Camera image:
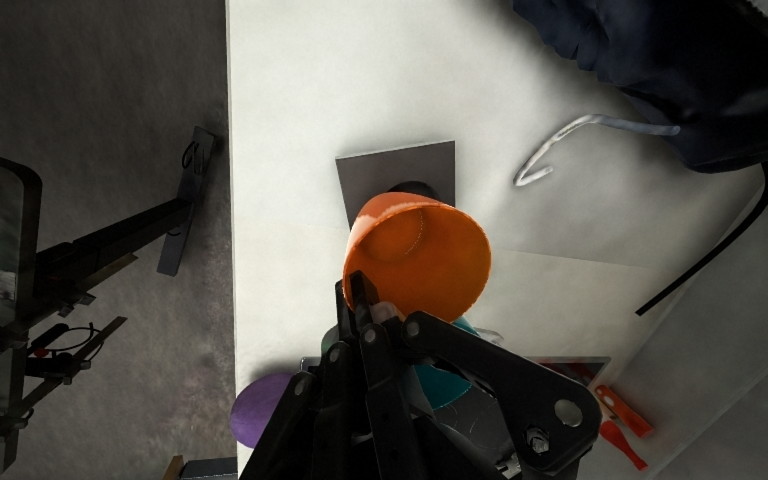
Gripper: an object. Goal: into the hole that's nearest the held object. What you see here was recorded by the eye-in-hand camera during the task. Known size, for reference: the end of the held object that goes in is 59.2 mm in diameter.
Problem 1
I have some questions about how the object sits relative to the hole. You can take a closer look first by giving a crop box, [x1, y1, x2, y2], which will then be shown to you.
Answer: [320, 60, 550, 290]
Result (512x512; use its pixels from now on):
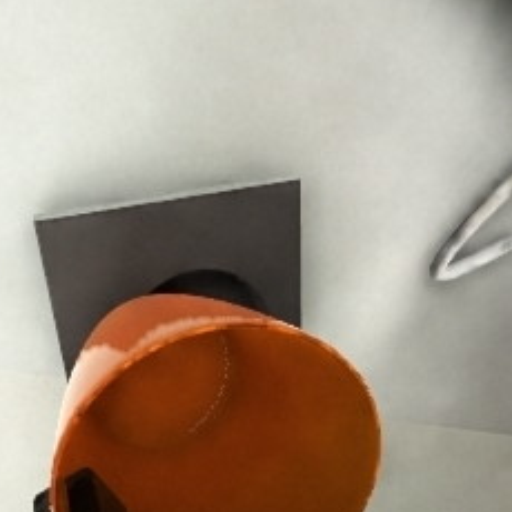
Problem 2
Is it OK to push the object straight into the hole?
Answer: Not yet. Shift the object 21.0 mm right and 0.6 mm toward the top of the picture. Then push it straight in.
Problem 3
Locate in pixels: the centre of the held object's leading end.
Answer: [154, 365]
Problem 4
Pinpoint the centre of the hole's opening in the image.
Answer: [200, 348]
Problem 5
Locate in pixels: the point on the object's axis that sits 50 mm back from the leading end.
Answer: [191, 429]
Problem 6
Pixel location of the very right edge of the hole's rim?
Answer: [274, 344]
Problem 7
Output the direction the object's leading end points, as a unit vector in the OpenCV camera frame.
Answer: [-0.18, -0.41, 0.89]
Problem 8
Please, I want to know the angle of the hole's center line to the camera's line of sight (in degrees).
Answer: 25°
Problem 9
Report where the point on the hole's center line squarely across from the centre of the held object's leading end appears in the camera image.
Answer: [210, 360]
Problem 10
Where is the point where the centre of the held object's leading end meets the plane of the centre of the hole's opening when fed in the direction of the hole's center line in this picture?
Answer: [147, 353]
